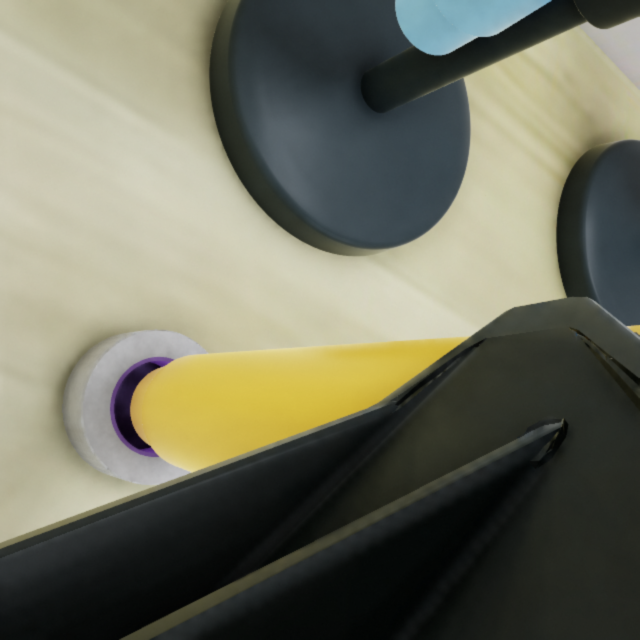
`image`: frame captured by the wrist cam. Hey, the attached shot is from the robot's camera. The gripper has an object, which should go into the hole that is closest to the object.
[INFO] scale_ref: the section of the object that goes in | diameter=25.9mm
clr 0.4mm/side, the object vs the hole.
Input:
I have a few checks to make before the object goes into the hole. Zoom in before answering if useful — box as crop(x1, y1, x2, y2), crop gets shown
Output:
crop(30, 170, 380, 520)
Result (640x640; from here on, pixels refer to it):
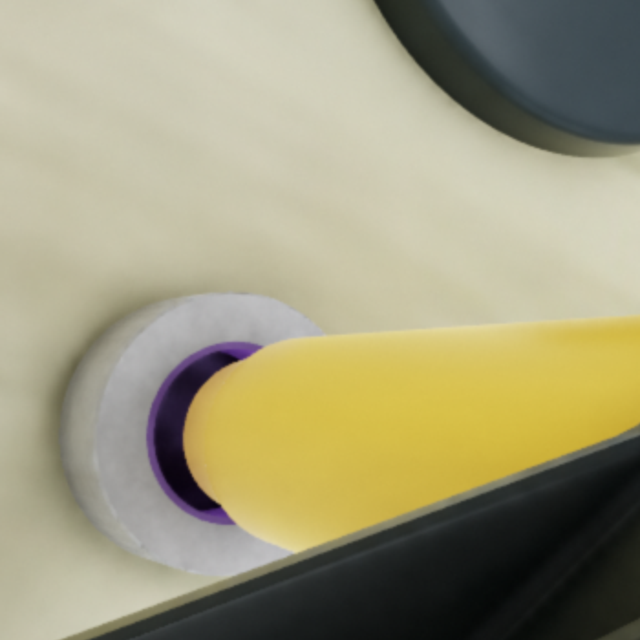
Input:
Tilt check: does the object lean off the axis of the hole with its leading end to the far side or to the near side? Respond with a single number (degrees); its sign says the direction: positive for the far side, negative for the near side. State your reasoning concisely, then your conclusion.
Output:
Leading end at [257, 434]
50 mm back along its center line: [402, 455]
If it were straight, that would be at [419, 448]
The difference has a component of 16.3 px to the near side
At about 6.82 px/mm, that's 16.3 / 6.82 = 2.4 mm
Its tail end leans asin(2.4 / 50) = 3° that way, so its leading end points to the far side
=> 3
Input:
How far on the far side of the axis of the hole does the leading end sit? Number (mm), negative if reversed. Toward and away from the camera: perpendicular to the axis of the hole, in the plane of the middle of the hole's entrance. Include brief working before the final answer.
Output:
Leading end at [257, 434], hole at [235, 432]
Gap along the axis ≈ 3.5 mm
Pushed straight in, it lands at [248, 433]
Its miss has a component of 12.7 px to the far side
Scale that way ≈ 5.87 px/mm
Offset = 12.7 / 5.87 = 2.2 mm
=> 2.2
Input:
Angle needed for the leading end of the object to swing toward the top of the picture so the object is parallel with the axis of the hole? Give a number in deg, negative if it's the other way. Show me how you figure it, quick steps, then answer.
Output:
Leading end at [257, 434]
50 mm back along its center line: [402, 455]
If it were straight, that would be at [419, 448]
The difference has a component of 8.5 px toward the bottom of the picture
At about 7.97 px/mm, that's 8.5 / 7.97 = 1.1 mm
Its tail end leans asin(1.1 / 50) = 1° that way, so its leading end points toward the top of the picture
=> -1
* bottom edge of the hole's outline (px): [226, 517]
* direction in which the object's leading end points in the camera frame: [-0.54, 0.05, 0.84]
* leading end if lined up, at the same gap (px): [244, 433]
